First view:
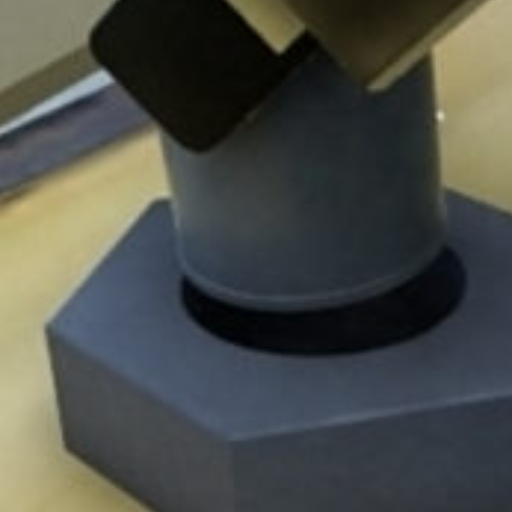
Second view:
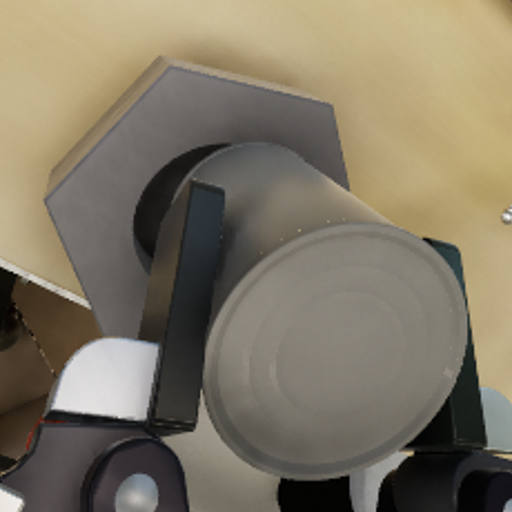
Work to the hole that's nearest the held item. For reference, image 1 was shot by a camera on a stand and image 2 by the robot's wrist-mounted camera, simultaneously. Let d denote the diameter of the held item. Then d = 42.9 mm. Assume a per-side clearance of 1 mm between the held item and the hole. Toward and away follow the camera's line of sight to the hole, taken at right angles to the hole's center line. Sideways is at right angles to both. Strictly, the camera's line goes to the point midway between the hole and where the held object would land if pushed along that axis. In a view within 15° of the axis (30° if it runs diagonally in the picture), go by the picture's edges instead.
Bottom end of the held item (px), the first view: (312, 237)
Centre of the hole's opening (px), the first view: (322, 280)
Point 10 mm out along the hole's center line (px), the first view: (320, 222)
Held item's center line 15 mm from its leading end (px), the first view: (301, 152)
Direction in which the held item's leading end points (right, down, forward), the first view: [0.14, 0.79, 0.59]
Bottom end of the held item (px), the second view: (251, 222)
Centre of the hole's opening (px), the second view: (220, 225)
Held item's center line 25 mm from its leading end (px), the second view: (277, 260)
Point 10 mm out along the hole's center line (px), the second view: (228, 241)
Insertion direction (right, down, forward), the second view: [-0.29, -0.28, 0.91]
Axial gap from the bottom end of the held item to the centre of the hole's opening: 3.6 mm
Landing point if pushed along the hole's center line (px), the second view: (247, 217)
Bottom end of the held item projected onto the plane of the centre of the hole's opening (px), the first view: (313, 257)
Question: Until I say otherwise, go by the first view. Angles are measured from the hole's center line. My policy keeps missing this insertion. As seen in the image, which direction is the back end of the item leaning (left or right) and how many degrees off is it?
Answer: Left, 4 degrees
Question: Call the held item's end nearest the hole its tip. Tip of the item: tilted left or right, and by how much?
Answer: Right by 4°
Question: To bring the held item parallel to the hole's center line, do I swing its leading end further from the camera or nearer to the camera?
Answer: Nearer
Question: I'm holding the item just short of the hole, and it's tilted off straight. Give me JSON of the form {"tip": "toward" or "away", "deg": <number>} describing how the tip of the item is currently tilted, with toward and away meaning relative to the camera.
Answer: {"tip": "away", "deg": 2}
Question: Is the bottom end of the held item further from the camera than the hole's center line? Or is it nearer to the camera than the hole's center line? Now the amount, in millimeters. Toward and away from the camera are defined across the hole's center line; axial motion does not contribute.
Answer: Further, 7.5 mm
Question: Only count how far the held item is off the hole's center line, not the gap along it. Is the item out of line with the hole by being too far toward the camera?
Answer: No
